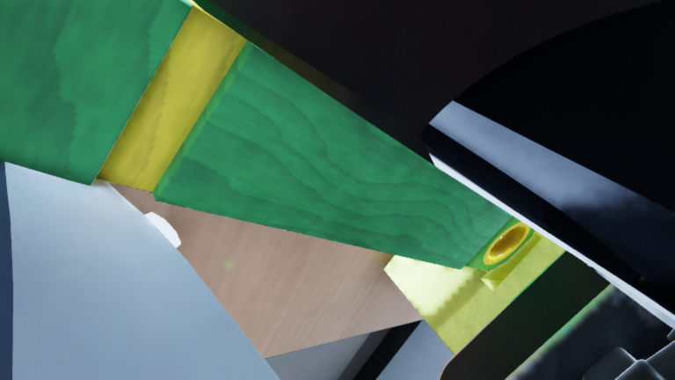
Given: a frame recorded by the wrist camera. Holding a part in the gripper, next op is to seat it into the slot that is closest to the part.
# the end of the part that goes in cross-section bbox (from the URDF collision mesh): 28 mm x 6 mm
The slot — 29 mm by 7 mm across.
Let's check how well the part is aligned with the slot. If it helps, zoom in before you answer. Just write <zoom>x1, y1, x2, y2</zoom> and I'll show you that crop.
<zoom>340, 70, 650, 380</zoom>
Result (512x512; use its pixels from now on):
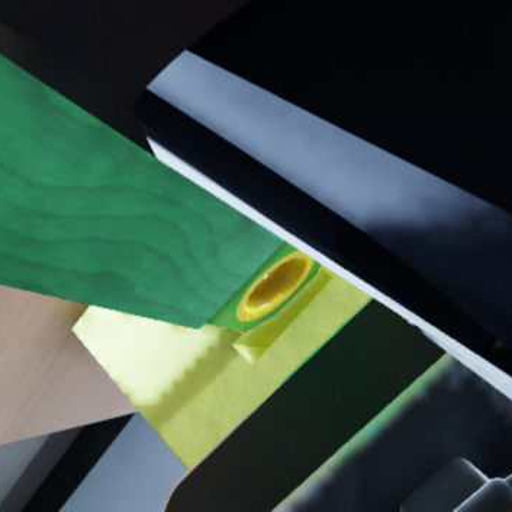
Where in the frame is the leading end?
[287, 286]
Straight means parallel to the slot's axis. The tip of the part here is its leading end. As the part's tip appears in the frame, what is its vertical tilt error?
Tip tilted down
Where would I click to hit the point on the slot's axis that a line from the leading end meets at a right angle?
[275, 311]
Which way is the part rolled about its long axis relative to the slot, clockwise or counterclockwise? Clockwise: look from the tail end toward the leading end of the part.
Clockwise
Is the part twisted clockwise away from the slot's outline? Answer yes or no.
Yes
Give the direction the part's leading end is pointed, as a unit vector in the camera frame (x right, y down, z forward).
[0.64, 0.23, 0.73]
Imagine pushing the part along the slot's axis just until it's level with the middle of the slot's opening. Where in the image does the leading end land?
[292, 287]
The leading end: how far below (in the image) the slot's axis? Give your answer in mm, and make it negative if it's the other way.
-6
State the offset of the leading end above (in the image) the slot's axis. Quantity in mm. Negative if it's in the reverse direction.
6
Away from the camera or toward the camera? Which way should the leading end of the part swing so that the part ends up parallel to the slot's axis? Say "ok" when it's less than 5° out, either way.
ok
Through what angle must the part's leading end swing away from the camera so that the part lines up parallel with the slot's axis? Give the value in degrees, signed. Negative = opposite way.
-1
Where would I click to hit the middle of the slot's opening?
[280, 312]
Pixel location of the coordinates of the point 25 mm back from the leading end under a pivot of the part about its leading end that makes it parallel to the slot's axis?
[243, 277]
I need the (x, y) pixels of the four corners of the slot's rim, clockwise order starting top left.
[309, 257], [332, 277], [252, 365], [232, 344]
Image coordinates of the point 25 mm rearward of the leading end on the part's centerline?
[247, 269]
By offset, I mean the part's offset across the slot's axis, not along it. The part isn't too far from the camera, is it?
No, it isn't.
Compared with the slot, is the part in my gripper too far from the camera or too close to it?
It's too close to the camera.
